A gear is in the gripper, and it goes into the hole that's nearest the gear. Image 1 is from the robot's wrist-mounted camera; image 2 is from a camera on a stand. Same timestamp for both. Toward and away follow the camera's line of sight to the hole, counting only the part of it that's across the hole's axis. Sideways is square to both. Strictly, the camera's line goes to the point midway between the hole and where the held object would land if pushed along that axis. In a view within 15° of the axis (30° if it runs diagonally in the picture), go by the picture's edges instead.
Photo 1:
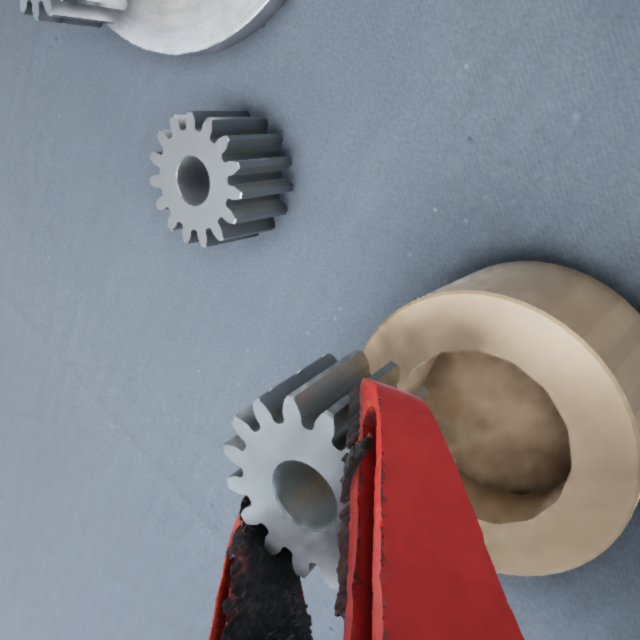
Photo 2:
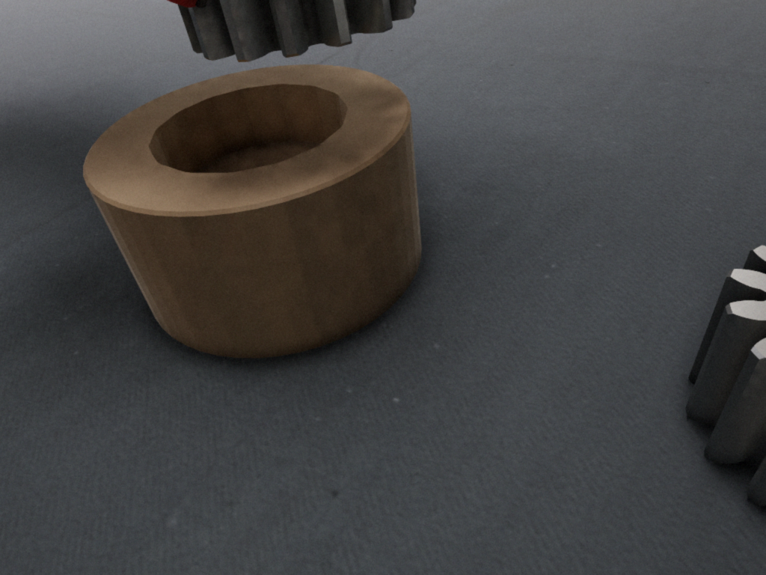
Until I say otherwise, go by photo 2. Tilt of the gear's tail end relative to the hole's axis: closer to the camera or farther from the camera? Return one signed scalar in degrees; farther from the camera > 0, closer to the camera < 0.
4

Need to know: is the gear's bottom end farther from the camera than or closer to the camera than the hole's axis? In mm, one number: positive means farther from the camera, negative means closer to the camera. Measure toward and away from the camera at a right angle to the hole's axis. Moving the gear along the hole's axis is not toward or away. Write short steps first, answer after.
Photo 2: leading end at [305, 26], hole at [249, 123]
Photo 1: leading end at [368, 437], hole at [475, 438]
Let g be the gap along the axis, d the offset away from photo 2's camera, and s the offset to the right in photo 2
s ≈ 15.5 mm
In photo 2 it looks 14.7 mm out along the axis: 0.93 g + 0.38 d - 0.02 s = 14.7
In photo 1 it looks -16.0 mm across the axis (down is positive): 0.8 d - 0.61 s = -16.0
Solving: g = 19.5 mm, d = -8.2 mm
Answer: -8.2

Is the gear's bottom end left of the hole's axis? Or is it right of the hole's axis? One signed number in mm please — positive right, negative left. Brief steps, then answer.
Leading end at [305, 26], hole at [249, 123]
Gap along the axis ≈ 19.7 mm
Pushed straight in, it lands at [324, 124]
Its miss has a component of 72.3 px right
Scale that way ≈ 4.67 px/mm
Offset = 72.3 / 4.67 = 15.5 mm
Answer: 15.5

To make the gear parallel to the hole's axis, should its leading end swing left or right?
Left
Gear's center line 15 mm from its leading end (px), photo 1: [332, 470]
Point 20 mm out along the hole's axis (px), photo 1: [436, 475]
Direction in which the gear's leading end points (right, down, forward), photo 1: [0.56, -0.31, 0.77]
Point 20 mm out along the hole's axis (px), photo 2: [222, 27]
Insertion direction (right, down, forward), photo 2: [0.11, 0.75, 0.65]
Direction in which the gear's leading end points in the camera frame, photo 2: [0.15, 0.79, 0.60]
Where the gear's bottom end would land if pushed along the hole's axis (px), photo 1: [411, 406]
